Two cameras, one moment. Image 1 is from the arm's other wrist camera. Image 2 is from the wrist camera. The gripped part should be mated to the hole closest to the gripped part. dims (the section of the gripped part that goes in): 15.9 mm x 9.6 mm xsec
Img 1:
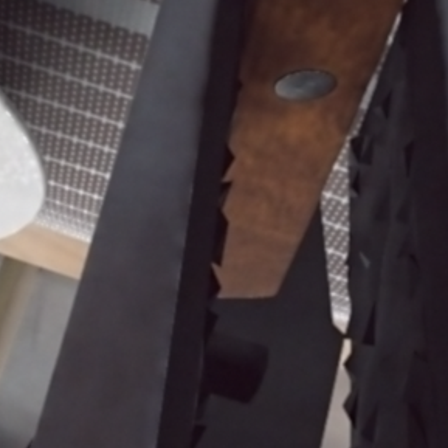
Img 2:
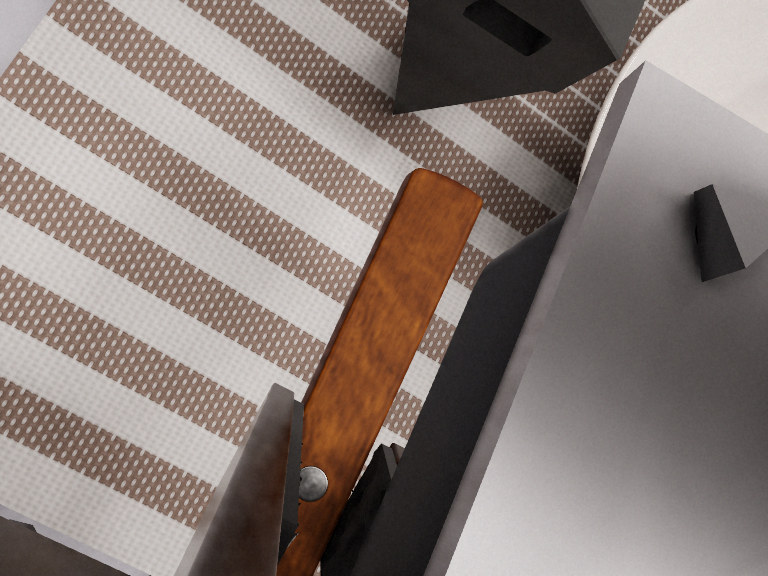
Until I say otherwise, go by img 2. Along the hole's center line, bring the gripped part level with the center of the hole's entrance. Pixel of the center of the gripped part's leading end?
(514, 35)
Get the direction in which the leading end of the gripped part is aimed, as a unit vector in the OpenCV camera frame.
[0.41, -0.88, 0.25]
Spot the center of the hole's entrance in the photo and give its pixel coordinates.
(506, 26)
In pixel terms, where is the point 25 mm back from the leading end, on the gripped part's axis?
(393, 300)
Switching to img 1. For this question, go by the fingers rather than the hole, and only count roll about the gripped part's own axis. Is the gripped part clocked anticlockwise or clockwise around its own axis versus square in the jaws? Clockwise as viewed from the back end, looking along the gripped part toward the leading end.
anticlockwise
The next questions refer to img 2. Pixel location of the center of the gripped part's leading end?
(445, 185)
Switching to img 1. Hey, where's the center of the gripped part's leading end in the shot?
(227, 267)
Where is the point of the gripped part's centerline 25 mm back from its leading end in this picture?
(252, 194)
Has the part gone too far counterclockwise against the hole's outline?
Yes
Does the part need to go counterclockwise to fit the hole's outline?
No
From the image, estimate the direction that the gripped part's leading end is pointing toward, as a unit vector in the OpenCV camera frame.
[-0.12, 0.44, 0.89]
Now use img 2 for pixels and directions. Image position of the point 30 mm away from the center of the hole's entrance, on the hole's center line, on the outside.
(445, 156)
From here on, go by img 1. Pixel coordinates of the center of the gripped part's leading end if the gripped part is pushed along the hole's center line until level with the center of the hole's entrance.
(201, 353)
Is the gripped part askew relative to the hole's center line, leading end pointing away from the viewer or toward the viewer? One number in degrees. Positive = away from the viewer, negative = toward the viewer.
3.4
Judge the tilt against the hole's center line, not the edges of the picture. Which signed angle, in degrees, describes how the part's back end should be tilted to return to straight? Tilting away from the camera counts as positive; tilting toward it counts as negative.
+3.4°
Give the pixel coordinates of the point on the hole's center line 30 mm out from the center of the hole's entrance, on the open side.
(239, 291)
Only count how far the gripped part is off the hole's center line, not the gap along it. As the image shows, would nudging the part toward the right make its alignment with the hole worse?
No
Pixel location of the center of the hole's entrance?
(215, 362)
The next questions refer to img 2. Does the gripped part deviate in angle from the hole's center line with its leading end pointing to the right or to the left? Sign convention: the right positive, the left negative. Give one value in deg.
-0.2
